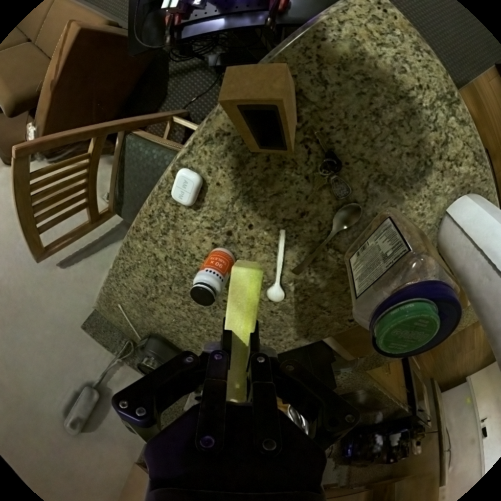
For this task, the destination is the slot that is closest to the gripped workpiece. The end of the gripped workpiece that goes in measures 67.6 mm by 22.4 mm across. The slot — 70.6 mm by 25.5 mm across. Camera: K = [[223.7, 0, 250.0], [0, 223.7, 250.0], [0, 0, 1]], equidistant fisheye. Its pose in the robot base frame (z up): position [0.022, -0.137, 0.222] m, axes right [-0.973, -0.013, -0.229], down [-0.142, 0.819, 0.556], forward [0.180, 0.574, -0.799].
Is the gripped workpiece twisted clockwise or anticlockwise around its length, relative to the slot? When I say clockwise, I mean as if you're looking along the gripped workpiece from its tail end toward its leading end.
Clockwise
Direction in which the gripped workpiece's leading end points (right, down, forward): [0.12, -0.99, -0.03]
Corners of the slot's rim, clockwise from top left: (242, 110), (275, 109), (284, 147), (260, 146)
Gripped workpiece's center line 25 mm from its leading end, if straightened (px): (244, 292)

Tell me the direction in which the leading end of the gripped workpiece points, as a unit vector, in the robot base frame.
[0.02, -0.83, -0.56]
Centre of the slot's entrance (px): (266, 130)

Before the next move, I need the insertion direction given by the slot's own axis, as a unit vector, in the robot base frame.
[0.00, -0.84, -0.54]
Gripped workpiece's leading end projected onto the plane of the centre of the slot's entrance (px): (266, 128)

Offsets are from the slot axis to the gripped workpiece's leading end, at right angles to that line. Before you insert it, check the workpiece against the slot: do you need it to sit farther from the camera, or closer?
Farther

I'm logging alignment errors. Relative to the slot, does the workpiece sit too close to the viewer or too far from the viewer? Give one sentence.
It sits too close to the viewer.

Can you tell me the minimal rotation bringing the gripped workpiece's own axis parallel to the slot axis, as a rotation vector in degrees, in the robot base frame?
[-1, 1, -1]
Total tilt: 1°
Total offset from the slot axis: 4.9 mm
